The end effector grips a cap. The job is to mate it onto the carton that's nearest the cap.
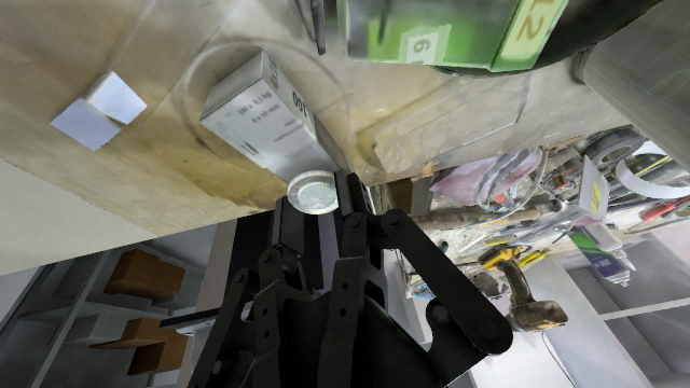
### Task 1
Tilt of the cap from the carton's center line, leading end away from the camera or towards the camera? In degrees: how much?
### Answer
5° away
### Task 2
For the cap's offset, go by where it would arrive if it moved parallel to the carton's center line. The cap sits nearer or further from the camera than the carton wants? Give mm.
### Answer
Further, 3.9 mm.
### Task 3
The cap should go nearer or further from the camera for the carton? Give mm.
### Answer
Nearer, 3.9 mm.
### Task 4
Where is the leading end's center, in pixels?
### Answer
[317, 191]
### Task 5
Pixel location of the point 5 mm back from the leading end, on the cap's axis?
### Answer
[317, 196]
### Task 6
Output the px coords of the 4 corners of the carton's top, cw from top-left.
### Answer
[262, 166], [315, 136], [361, 190], [318, 209]
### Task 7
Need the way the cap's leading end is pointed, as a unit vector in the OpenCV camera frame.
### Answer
[-0.12, -0.73, 0.67]
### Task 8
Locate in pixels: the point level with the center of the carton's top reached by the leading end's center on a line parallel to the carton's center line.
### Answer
[316, 183]
